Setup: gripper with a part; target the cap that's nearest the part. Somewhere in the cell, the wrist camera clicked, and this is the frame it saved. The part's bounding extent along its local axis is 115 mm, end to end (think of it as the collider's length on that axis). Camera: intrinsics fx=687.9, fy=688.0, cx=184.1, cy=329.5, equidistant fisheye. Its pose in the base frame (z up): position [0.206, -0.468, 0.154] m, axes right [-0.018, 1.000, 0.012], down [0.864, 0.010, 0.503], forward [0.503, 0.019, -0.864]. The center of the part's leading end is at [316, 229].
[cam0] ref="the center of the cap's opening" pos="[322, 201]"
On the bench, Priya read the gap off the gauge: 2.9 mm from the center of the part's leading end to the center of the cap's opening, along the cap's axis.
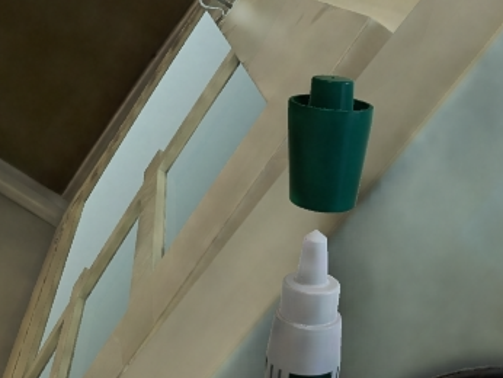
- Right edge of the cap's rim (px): [351, 205]
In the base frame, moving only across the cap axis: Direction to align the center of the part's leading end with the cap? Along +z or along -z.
-z
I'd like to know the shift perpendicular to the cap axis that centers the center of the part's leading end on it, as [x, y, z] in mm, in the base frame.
[0.0, 2.9, -9.5]
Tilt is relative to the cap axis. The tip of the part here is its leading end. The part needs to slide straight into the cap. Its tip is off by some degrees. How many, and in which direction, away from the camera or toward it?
3 degrees, away from the camera.
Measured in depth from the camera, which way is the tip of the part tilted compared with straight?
Away from the camera
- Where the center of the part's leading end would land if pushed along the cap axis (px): [317, 216]
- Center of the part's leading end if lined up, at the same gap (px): [321, 214]
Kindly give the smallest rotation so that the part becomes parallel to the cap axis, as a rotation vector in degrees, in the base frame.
[0, 3, 0]
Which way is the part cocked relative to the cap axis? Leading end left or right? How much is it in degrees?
Left, 1 degree
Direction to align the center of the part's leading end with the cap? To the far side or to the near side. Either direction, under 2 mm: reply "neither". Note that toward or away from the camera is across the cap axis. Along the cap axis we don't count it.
Far side
